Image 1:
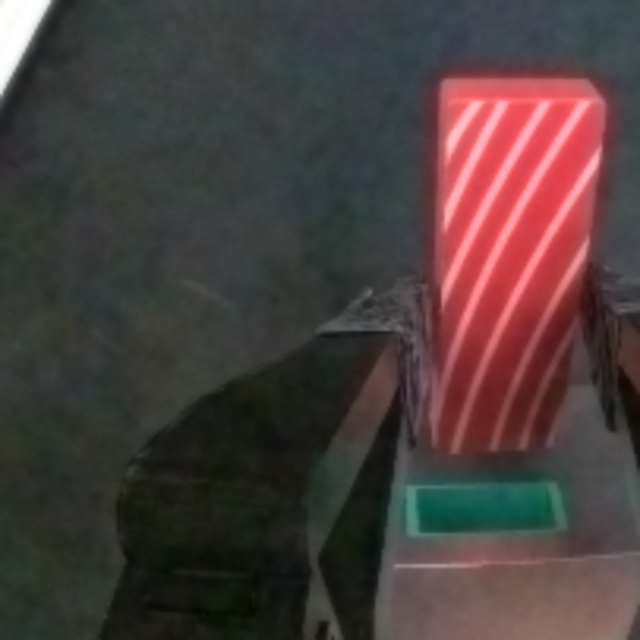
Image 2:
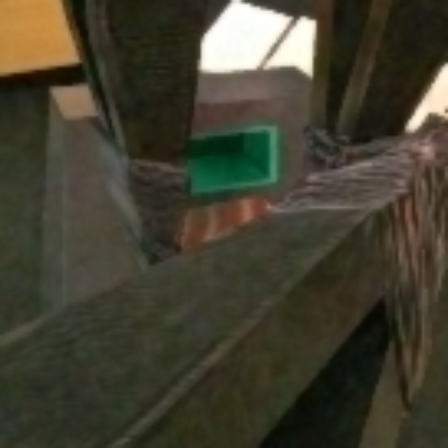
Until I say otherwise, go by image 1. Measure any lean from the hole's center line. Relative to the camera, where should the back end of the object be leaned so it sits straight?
Away from the camera

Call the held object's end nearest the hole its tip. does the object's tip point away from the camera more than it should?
yes

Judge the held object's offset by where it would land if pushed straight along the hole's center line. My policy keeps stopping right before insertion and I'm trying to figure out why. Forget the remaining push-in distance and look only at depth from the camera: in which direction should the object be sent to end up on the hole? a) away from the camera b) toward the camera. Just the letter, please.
b

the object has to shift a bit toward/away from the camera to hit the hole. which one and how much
toward, 13.1 mm
